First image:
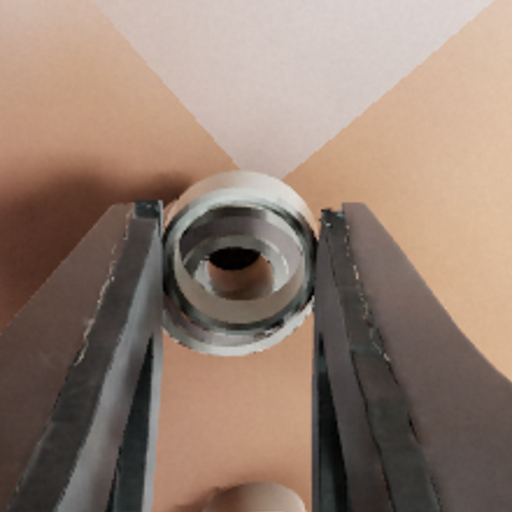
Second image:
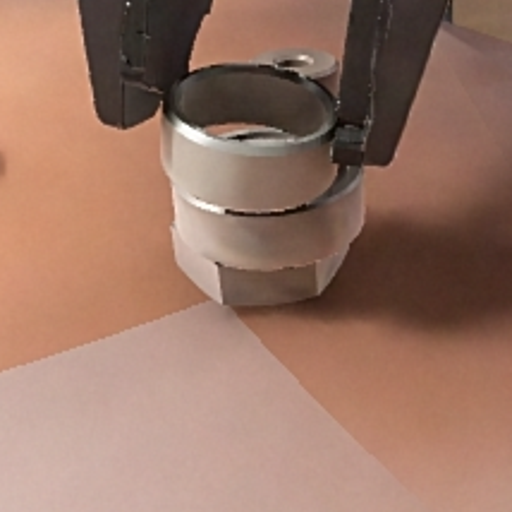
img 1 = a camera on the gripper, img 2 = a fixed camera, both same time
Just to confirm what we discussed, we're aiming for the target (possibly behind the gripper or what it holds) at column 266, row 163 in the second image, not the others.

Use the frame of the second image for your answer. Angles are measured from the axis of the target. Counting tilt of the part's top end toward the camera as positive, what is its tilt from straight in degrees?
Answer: 7.7°

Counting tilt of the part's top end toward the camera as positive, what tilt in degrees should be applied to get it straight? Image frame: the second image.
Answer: -7.7°

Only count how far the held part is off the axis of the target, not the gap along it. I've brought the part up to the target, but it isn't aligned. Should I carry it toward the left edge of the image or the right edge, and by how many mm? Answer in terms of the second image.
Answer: The right edge, 2 mm

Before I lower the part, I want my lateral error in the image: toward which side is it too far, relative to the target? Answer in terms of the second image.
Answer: The left.

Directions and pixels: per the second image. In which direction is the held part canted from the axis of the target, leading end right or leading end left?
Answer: left

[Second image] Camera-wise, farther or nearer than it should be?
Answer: Nearer

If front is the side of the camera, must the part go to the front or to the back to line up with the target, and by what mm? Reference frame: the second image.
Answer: To the back, 7 mm.

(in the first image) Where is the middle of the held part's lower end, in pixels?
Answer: [240, 243]

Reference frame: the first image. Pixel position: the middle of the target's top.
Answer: [234, 285]

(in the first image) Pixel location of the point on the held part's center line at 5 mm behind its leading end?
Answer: [239, 260]

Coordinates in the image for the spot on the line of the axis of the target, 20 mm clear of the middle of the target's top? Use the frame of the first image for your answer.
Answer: [261, 381]

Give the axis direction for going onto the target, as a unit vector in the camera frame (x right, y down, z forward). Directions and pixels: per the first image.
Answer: [-0.14, -0.27, 0.95]

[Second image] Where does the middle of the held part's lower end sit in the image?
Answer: [249, 162]

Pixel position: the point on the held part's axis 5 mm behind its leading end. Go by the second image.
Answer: [252, 118]

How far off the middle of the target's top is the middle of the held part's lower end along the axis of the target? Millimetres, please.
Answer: 4 mm

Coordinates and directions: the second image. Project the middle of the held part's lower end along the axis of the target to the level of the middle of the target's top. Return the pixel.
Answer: [252, 196]

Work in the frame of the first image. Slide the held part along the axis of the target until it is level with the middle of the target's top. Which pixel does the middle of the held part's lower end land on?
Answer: [236, 228]

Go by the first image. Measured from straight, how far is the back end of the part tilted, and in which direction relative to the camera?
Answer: 7.9°, toward the camera
